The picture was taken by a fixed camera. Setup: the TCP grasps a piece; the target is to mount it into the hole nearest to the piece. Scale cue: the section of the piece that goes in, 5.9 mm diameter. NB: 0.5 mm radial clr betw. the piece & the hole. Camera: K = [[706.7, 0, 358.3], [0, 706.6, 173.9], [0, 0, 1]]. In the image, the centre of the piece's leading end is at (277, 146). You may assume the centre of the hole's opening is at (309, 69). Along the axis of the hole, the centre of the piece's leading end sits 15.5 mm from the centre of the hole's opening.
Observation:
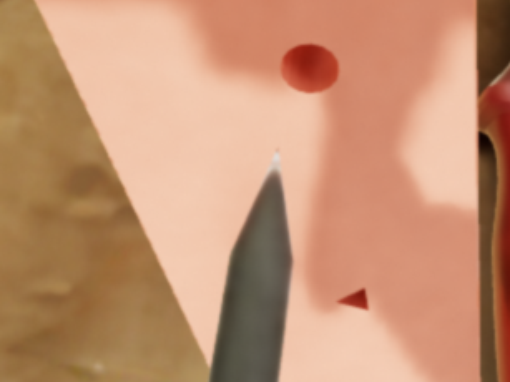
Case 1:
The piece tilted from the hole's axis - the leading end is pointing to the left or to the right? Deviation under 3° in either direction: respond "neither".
neither

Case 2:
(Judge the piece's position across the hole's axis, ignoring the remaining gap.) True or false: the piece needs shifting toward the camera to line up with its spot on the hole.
False

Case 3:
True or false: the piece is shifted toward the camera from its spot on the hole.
True

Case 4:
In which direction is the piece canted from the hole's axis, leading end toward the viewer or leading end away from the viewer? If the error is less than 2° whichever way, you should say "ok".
toward

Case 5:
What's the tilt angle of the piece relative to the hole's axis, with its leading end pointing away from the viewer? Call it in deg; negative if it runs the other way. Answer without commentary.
-21

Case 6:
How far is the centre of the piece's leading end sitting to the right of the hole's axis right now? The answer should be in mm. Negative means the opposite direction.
-2.7

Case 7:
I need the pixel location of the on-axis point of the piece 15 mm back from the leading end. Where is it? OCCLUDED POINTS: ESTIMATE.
(257, 291)

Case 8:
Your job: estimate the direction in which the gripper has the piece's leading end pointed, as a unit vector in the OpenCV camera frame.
[0.07, -0.89, 0.45]

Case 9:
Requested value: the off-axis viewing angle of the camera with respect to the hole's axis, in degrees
34

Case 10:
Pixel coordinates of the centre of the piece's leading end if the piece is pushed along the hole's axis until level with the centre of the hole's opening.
(287, 61)

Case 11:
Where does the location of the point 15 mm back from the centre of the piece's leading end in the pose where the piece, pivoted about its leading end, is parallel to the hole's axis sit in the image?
(265, 261)
